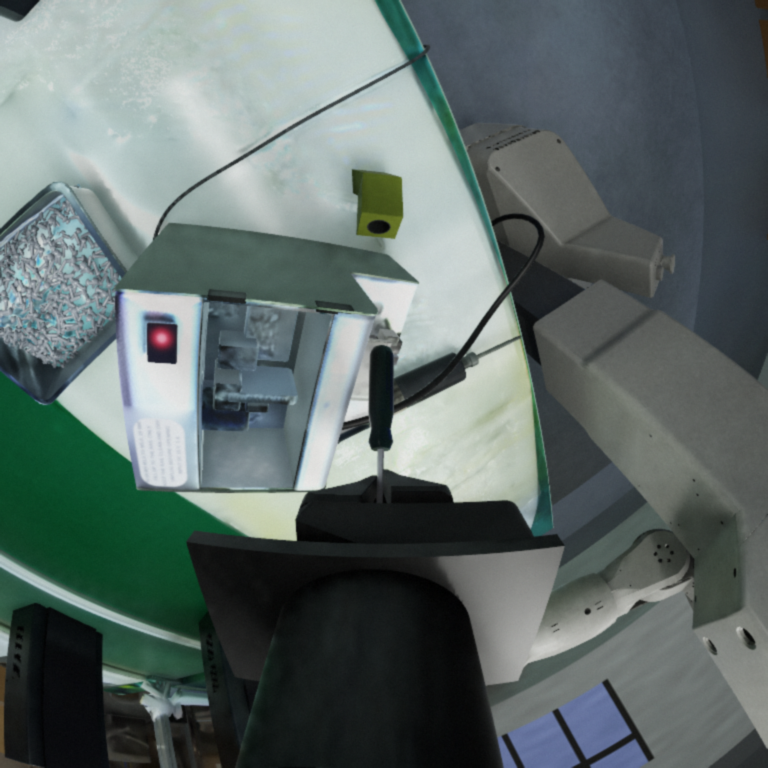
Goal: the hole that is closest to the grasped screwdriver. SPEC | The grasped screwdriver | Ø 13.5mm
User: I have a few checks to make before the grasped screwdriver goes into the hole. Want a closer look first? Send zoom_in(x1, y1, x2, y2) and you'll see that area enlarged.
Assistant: zoom_in(210, 140, 530, 460)
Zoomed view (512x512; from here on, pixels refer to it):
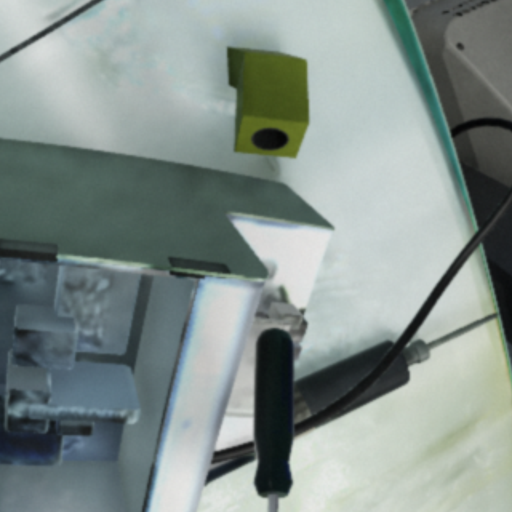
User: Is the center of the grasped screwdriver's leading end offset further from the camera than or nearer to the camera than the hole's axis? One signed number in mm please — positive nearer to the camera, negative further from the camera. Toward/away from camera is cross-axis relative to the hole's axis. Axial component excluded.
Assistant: -0.2
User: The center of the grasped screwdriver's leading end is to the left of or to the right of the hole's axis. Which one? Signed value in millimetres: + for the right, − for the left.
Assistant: 1.7
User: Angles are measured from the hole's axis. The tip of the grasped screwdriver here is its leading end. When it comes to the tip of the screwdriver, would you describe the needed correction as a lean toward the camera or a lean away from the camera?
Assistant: Toward
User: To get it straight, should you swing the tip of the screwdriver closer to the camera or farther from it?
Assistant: closer
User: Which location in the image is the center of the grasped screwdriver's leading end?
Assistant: [274, 332]
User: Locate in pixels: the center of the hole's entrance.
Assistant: [270, 139]
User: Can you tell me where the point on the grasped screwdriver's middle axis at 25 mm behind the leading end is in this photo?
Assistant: [274, 396]
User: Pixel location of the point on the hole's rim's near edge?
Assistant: [269, 128]
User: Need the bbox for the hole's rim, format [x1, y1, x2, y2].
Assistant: [252, 128, 287, 149]
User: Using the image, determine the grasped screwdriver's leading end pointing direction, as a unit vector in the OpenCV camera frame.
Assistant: [0.01, -0.91, 0.40]
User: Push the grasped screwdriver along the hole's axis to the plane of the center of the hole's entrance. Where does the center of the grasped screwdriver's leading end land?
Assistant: [274, 139]
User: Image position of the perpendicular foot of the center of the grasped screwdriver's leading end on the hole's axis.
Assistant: [269, 332]
